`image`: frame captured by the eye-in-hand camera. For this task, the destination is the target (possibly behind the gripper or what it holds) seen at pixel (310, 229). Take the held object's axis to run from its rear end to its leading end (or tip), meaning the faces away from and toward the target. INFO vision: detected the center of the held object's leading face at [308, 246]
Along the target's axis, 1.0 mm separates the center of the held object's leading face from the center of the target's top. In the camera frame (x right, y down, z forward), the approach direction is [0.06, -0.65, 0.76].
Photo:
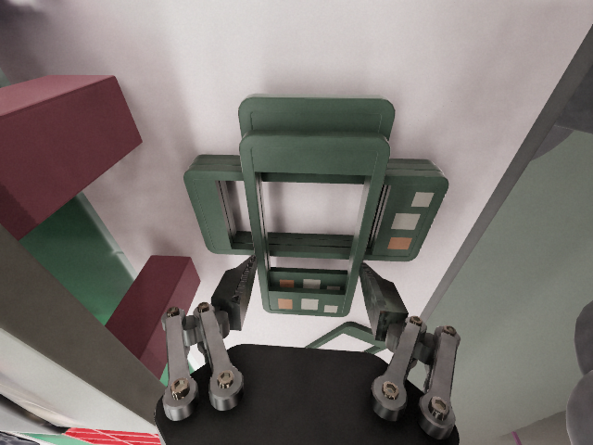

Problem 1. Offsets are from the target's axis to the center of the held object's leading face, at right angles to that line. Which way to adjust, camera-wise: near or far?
Near.
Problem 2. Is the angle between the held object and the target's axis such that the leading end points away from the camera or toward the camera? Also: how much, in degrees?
Away, 0.5 deg
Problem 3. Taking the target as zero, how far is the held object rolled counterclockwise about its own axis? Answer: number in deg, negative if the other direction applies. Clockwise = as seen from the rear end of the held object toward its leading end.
-0.4
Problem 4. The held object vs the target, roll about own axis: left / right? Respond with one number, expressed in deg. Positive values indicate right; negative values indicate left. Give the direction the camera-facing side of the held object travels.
+0.4
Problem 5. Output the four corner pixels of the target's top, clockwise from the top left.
[233, 96], [401, 98], [351, 300], [264, 296]
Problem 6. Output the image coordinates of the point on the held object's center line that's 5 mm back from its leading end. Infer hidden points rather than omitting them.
[308, 251]
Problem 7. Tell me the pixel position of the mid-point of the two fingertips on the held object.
[308, 258]
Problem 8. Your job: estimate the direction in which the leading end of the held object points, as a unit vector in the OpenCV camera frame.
[0.06, -0.64, 0.76]
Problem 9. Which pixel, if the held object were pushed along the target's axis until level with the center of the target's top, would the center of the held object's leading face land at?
[309, 245]
